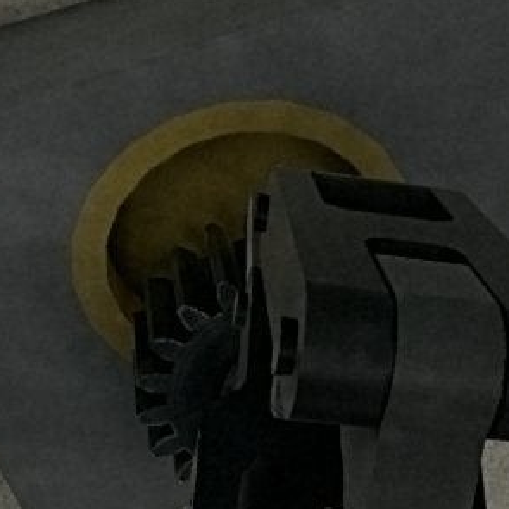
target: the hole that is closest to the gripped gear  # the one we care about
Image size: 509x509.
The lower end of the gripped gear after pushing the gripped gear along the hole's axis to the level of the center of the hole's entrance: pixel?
(265, 316)
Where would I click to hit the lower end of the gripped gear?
(268, 327)
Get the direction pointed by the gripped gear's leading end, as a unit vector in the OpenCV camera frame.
[-0.22, -0.44, 0.87]
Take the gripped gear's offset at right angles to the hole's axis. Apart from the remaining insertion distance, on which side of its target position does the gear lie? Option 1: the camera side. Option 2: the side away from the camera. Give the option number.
2
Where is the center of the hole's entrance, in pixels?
(248, 254)
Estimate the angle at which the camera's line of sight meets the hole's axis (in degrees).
34.8°
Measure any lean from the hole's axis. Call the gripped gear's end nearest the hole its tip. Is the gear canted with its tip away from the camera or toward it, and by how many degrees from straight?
Tip away from the camera, 4.0°
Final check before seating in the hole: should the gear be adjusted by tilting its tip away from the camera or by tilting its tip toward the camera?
It should be adjusted by tilting its tip 4.0° toward the camera.
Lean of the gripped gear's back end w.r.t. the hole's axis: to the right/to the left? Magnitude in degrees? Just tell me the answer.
0.0°
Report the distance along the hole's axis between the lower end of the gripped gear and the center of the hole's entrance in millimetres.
3.3 mm
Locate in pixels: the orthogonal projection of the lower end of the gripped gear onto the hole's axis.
(251, 264)
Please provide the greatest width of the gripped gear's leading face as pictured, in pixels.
270 px
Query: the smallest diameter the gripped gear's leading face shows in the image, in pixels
221 px
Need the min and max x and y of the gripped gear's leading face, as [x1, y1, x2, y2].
[131, 208, 397, 433]
